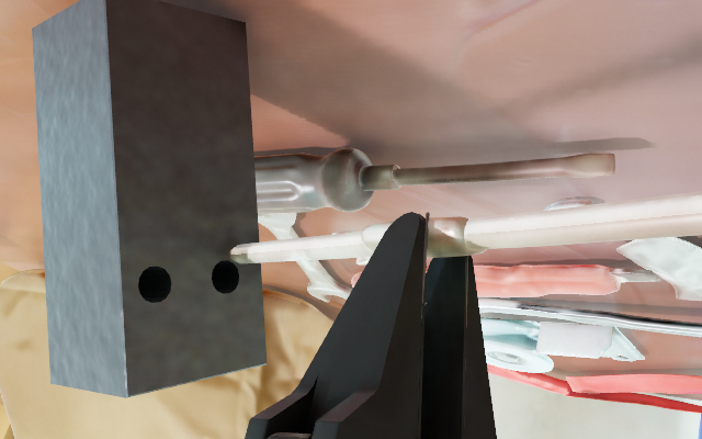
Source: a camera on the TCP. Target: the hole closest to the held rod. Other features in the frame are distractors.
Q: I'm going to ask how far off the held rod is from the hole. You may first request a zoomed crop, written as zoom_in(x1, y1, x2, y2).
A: zoom_in(170, 150, 360, 340)
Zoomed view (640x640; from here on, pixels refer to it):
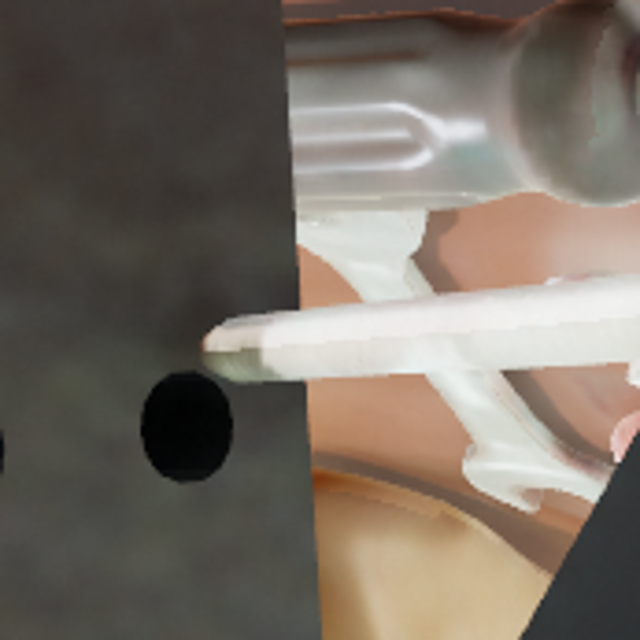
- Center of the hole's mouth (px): [187, 427]
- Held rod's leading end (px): [216, 351]
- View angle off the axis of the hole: 38 deg
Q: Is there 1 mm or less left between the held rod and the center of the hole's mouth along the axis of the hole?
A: Yes
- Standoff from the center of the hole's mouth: 1.0 mm
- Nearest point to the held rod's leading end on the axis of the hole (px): [196, 426]
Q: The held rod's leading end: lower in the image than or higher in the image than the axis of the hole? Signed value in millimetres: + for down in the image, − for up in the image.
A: -5.2
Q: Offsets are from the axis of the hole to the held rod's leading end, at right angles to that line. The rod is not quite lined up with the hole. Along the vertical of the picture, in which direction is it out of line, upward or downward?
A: Upward
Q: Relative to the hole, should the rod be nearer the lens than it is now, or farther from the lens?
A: Nearer
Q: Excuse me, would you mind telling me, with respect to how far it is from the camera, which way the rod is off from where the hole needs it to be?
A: Too far from the camera
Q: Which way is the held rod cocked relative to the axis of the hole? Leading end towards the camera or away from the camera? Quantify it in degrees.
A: Away, 13 deg
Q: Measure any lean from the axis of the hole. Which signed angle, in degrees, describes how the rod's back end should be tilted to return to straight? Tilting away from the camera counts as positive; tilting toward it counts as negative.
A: +13°
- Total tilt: 13 deg
